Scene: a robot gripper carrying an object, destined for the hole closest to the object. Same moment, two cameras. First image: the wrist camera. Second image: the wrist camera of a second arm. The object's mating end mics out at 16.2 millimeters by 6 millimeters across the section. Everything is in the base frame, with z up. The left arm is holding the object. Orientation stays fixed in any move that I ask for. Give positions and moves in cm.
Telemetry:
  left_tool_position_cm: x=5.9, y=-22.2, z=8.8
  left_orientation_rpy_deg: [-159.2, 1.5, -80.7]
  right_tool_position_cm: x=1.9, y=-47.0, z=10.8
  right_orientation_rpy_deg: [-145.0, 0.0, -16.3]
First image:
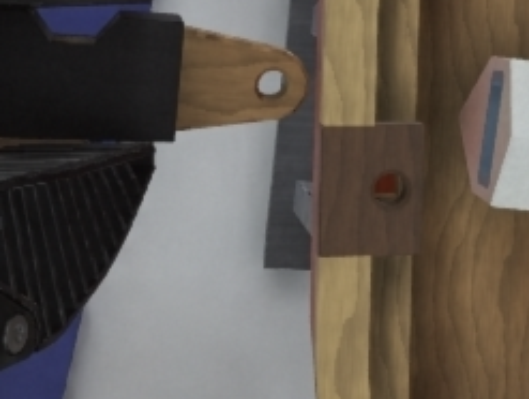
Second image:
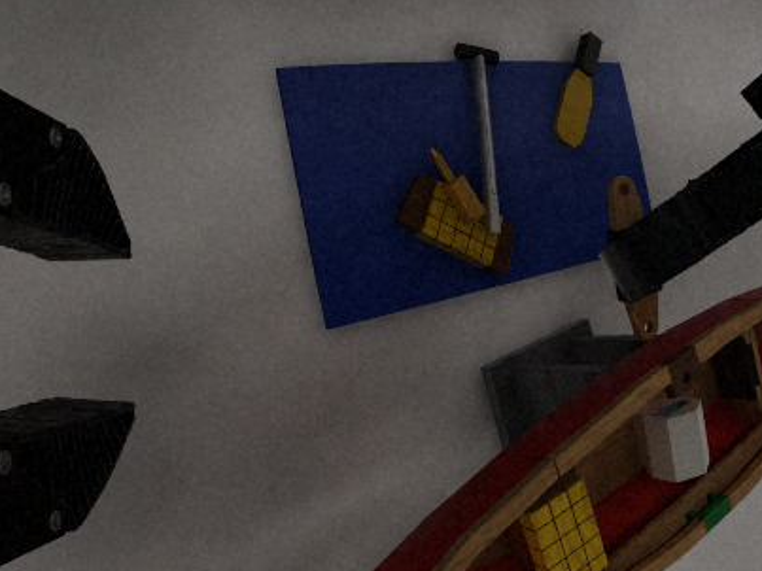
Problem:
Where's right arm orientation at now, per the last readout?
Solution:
[-145.0, 0.0, -16.3]
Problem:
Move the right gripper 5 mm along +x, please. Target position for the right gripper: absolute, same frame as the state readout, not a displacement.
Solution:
x=2.4, y=-47.0, z=10.8
